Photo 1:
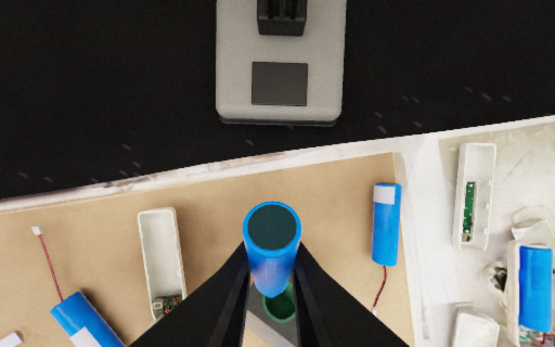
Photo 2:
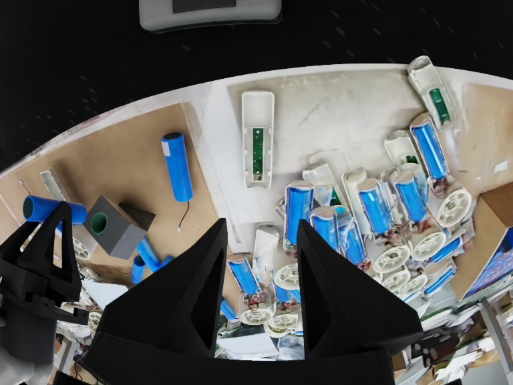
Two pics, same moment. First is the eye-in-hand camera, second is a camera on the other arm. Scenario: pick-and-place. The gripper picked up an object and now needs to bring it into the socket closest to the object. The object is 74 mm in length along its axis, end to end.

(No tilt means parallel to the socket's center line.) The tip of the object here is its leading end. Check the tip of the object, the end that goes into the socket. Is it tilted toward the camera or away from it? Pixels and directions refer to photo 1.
Away from it
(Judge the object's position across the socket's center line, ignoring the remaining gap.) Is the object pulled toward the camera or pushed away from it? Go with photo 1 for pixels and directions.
pushed
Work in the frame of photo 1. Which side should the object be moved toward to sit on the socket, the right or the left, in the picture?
right
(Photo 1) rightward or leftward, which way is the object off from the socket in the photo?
leftward
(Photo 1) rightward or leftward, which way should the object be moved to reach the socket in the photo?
rightward
